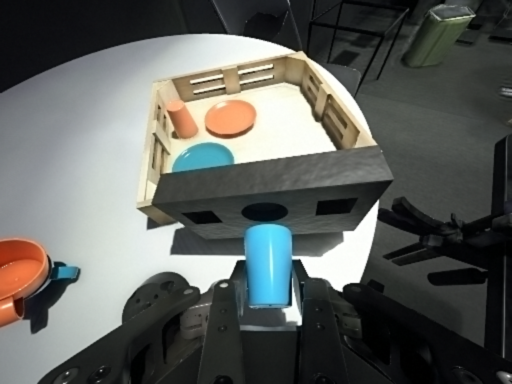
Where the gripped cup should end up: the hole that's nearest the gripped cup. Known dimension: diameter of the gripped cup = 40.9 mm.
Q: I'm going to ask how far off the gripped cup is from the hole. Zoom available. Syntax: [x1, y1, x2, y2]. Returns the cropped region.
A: [140, 180, 330, 370]
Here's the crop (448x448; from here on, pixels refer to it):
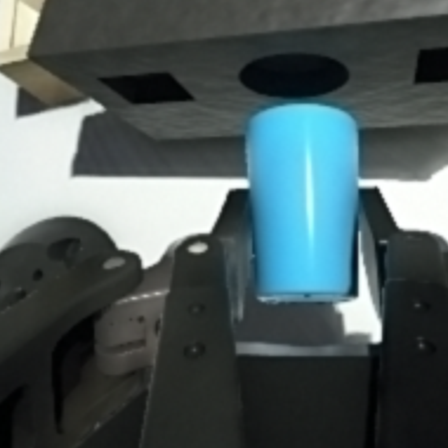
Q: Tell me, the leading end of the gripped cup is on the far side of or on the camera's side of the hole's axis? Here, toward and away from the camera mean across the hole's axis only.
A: Far side
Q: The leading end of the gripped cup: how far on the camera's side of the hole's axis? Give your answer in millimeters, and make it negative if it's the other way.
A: -7
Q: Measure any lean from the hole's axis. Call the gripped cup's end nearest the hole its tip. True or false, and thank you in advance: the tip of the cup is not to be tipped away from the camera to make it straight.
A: True
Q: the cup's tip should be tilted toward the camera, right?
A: yes
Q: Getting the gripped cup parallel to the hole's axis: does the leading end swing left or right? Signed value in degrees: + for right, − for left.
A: 0
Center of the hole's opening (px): [294, 78]
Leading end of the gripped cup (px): [300, 129]
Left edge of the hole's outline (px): [239, 79]
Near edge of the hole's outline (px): [293, 52]
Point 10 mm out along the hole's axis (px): [294, 103]
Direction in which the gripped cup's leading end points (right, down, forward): [0.00, -0.79, 0.61]
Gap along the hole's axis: 18 mm
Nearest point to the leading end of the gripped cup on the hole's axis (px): [295, 123]
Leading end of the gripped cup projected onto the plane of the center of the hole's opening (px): [299, 85]
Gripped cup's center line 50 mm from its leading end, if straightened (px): [305, 286]
